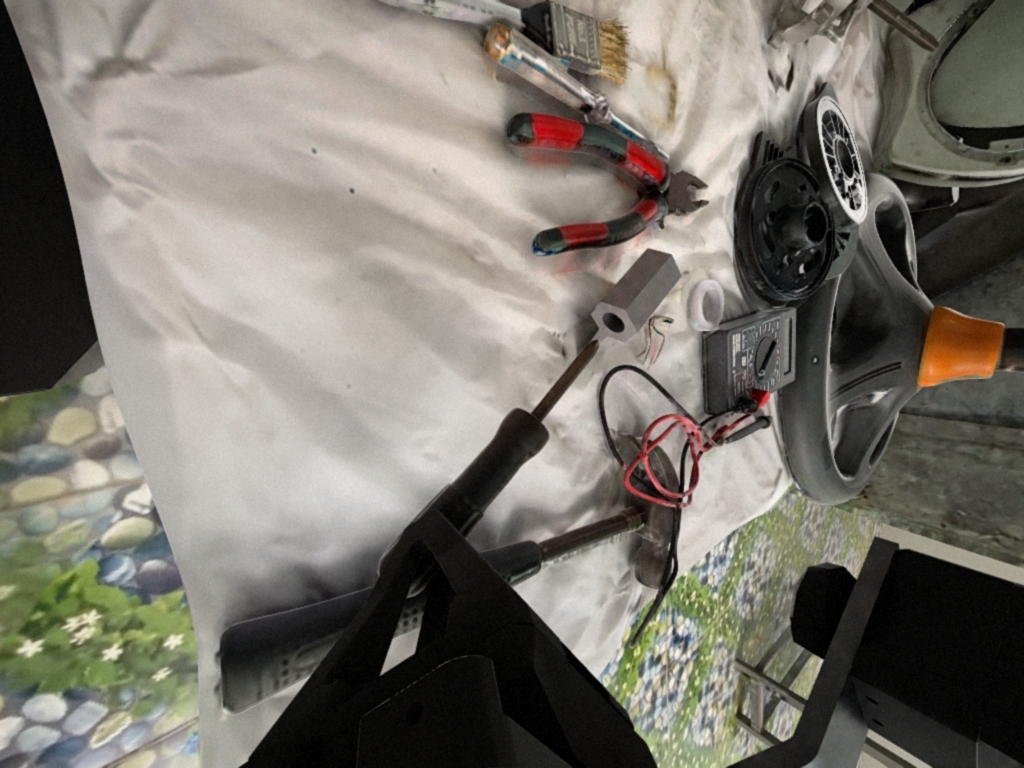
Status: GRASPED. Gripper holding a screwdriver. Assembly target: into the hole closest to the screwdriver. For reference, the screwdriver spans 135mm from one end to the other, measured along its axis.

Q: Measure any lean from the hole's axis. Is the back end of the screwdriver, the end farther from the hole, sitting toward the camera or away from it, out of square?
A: Away from it

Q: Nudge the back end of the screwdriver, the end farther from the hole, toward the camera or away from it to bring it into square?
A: Toward the camera

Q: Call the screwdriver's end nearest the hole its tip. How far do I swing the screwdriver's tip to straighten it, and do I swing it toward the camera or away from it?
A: 4°, away from the camera

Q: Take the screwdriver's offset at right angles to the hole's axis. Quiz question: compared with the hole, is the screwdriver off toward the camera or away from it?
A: Toward it

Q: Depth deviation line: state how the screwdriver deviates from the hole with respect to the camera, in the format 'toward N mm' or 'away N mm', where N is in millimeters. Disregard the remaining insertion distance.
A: toward 3.8 mm

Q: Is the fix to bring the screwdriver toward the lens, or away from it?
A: Away from the lens, 3.8 mm.
